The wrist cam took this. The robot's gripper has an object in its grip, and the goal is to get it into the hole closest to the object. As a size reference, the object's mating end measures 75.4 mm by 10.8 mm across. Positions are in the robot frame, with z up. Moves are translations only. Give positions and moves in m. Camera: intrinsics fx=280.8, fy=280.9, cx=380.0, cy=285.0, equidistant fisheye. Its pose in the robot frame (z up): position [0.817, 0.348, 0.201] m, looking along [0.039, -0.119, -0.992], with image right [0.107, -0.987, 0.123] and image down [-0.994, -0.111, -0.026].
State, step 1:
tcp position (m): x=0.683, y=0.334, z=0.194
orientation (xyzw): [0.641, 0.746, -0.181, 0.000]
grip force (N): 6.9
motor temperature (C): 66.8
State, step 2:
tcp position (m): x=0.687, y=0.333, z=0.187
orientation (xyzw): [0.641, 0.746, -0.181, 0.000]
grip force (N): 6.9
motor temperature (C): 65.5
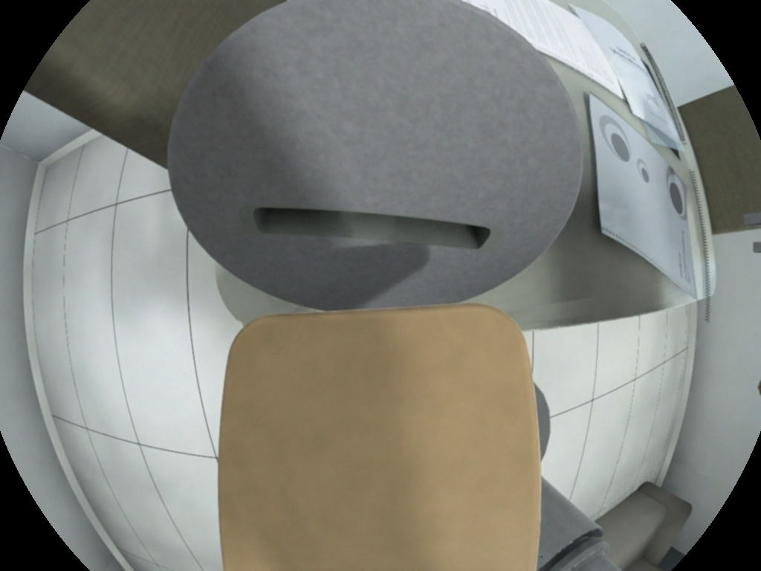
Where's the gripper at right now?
x=0.687, y=0.333, z=0.187
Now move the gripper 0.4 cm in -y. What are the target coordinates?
x=0.687, y=0.329, z=0.187
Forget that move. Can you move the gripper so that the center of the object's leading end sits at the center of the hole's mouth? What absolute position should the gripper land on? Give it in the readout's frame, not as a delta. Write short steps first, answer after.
Now at x=0.687, y=0.333, z=0.187
Move by x=0.026, y=0.000, z=-0.014
x: 0.687 + 0.026 = 0.713
y: 0.333 + 0.000 = 0.333
z: 0.187 - 0.014 = 0.173
Answer: x=0.713, y=0.333, z=0.173
